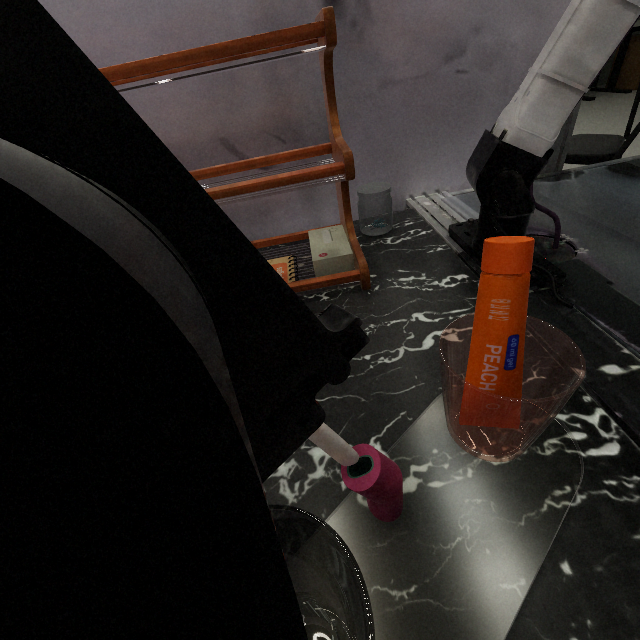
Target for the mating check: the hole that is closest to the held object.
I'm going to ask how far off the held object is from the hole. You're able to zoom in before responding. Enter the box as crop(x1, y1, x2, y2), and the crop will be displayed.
crop(290, 410, 390, 510)
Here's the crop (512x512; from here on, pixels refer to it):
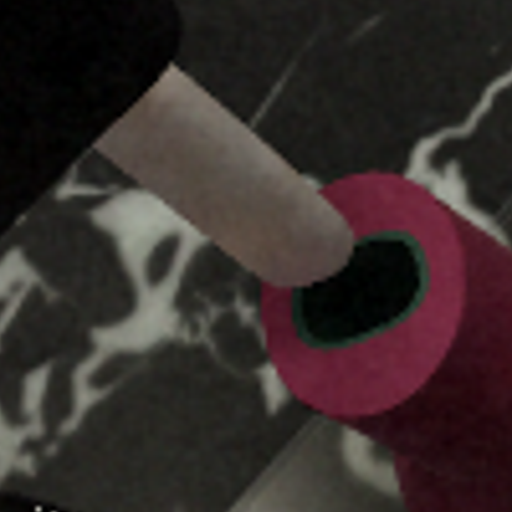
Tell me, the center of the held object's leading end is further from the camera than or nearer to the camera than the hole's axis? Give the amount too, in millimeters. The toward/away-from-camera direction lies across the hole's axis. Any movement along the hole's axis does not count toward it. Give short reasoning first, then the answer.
Leading end at (326, 268), hole at (358, 289)
Gap along the axis ≈ 2.3 mm
Pushed straight in, it lands at (335, 274)
Its miss has a component of 27.6 px further from the camera
Scale that way ≈ 7.01 px/mm
Offset = 27.6 / 7.01 = 3.9 mm
=> Further, 3.9 mm
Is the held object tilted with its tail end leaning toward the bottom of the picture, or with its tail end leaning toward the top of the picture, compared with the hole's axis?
Up
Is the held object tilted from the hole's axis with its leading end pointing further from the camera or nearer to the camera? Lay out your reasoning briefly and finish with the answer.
If it were straight, the held object would be seen about 35° from end-on
It's seen about 41° from end-on
Its tail end leans 41 - 35 = 6° further from the camera, so its leading end points nearer to the camera
=> Nearer
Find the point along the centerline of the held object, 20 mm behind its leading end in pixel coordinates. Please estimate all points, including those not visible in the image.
(235, 191)
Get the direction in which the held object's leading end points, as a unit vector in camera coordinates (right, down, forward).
[0.58, 0.66, 0.47]
